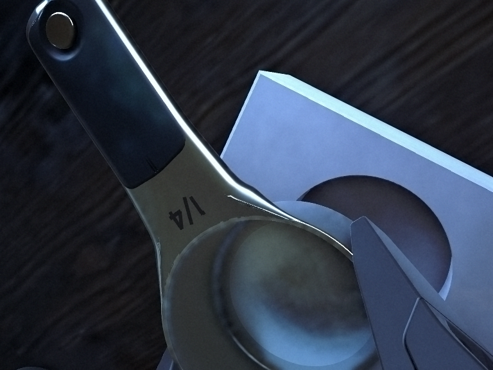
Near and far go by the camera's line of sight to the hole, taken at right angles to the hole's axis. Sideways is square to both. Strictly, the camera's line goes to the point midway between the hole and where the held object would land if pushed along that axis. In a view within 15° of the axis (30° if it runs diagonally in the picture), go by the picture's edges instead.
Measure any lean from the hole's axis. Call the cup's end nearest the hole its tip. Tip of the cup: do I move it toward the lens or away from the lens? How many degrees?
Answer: Away from the lens, 4°

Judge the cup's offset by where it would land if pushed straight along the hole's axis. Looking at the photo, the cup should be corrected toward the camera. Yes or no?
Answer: Yes

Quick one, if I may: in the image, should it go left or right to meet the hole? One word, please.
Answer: right

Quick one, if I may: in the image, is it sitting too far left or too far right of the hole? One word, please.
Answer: left

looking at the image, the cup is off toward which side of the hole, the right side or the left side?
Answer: the left side
